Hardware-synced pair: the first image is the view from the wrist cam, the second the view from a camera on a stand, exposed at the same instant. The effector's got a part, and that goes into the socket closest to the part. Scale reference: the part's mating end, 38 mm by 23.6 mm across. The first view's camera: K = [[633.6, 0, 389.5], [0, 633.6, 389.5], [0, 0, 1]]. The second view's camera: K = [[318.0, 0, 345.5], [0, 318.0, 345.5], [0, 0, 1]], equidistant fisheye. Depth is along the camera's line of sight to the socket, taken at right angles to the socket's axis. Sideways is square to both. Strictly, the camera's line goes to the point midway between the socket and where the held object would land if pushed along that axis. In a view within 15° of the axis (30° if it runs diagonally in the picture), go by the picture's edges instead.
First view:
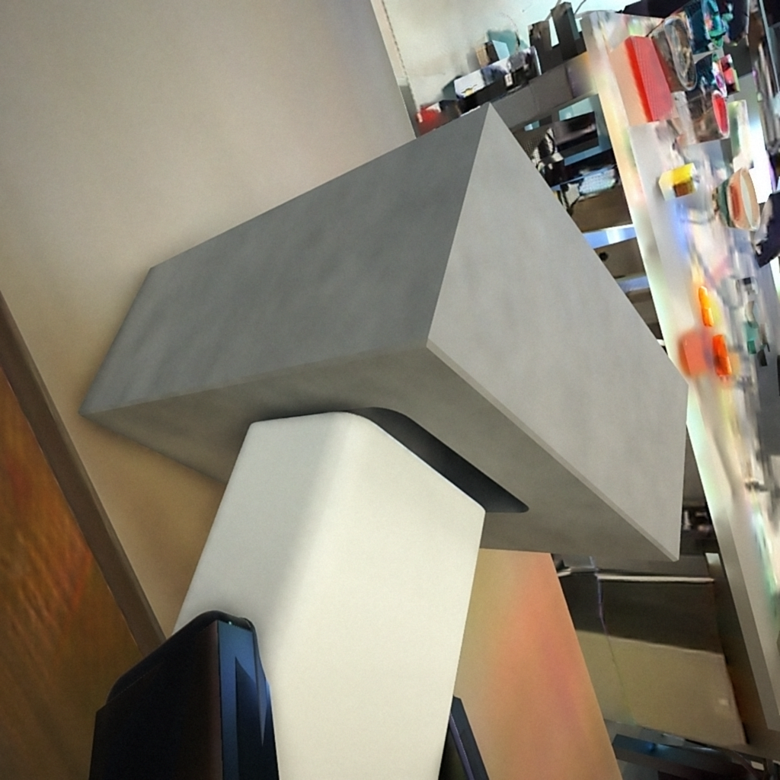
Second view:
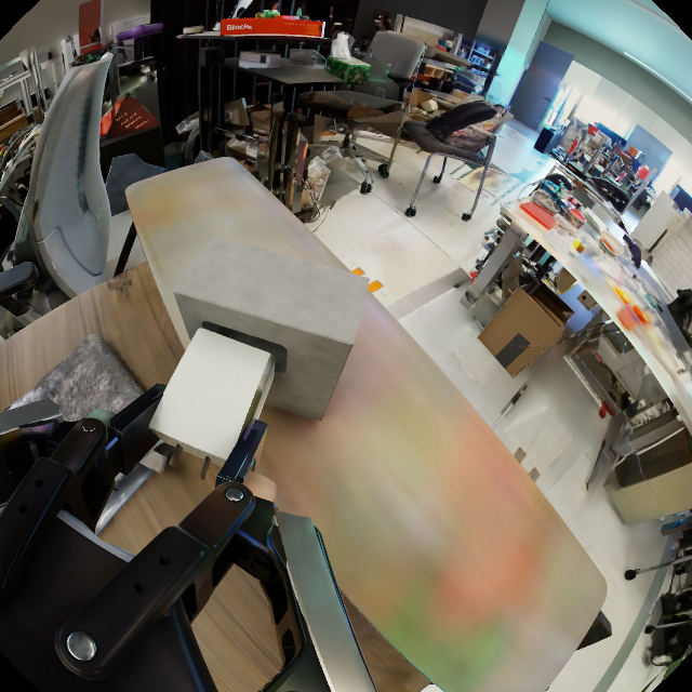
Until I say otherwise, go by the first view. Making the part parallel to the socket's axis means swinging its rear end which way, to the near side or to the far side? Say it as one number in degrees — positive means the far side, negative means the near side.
1

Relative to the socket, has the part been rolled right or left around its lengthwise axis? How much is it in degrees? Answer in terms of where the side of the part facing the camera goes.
Right, 2°

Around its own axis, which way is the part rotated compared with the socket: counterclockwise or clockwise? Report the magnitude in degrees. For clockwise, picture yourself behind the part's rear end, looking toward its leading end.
Clockwise, 2°

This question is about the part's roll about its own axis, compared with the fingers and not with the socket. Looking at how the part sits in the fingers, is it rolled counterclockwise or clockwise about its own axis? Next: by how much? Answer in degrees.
Clockwise, 1°
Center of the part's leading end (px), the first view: (375, 468)
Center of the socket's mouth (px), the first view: (409, 468)
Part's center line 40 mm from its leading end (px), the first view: (299, 746)
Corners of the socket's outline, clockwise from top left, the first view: (268, 419), (390, 403), (540, 513), (422, 510)
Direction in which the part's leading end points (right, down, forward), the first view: [0.24, -0.87, 0.43]
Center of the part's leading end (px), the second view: (236, 353)
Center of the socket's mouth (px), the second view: (244, 348)
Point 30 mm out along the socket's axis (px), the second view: (217, 409)
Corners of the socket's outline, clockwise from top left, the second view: (199, 318), (288, 346), (285, 374), (209, 350)
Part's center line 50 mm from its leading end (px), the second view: (191, 456)
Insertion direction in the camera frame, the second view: [0.21, -0.80, 0.56]
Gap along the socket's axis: 1 mm
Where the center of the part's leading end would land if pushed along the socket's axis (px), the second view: (237, 350)
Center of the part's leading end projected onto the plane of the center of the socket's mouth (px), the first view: (377, 460)

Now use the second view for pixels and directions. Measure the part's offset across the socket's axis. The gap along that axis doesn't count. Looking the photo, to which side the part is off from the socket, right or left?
Left

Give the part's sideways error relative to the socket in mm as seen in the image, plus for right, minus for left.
-2 mm

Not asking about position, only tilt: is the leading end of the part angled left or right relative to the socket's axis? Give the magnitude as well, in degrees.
Right, 1°
